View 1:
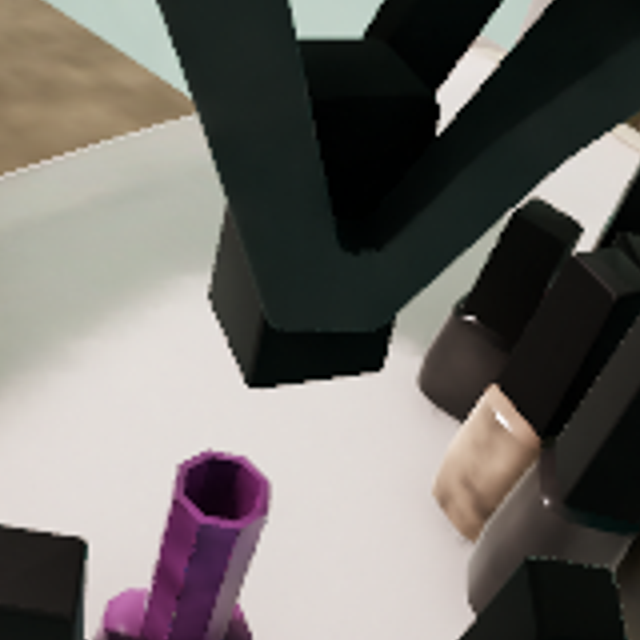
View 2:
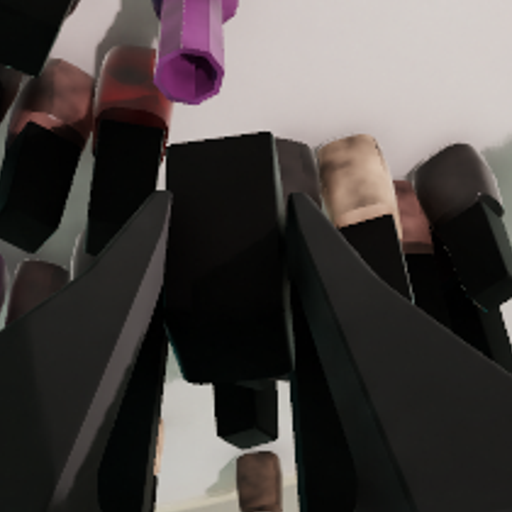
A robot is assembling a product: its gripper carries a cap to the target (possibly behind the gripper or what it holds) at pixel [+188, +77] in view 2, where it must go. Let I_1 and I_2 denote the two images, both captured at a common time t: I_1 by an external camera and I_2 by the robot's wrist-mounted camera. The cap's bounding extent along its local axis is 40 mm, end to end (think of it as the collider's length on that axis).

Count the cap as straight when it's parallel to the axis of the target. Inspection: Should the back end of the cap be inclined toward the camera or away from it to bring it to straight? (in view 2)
The back end should be inclined 5° away from the camera.

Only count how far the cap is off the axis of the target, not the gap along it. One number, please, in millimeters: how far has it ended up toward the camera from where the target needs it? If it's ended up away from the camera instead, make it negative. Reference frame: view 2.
-6.0 mm

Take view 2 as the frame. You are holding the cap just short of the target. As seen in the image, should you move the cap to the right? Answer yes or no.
No

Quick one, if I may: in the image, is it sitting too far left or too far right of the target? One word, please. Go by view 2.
right

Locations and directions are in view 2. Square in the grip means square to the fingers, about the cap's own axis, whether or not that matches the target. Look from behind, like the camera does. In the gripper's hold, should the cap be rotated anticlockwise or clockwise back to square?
It should be rotated clockwise by 10 degrees.

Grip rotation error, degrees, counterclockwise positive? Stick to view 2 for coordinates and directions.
+10°
